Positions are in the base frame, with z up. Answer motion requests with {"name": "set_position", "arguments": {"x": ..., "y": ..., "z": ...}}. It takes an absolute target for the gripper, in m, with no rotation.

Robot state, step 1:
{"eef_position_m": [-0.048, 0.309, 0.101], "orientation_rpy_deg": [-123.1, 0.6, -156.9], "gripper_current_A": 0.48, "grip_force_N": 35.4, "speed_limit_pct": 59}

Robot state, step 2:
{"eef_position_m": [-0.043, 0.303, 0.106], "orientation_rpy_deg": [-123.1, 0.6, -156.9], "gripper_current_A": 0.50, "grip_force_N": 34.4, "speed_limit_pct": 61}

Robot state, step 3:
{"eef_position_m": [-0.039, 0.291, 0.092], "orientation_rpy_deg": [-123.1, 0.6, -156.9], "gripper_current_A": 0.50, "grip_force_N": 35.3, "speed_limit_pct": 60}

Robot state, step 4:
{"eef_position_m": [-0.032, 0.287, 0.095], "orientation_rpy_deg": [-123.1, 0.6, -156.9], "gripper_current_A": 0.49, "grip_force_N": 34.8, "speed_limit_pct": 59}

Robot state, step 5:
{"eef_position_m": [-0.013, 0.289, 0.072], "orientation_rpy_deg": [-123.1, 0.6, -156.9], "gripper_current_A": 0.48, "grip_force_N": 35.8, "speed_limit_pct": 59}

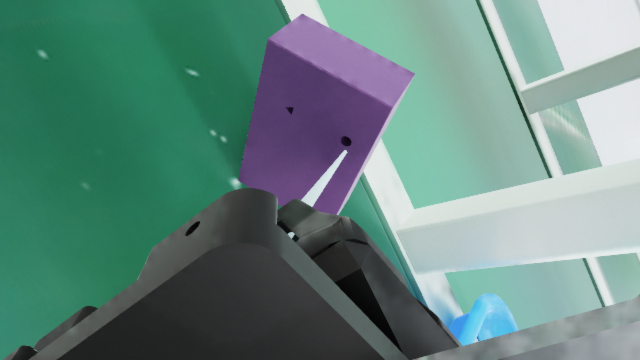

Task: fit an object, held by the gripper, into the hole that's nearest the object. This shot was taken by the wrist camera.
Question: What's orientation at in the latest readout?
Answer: [-123.1, 0.6, -156.9]
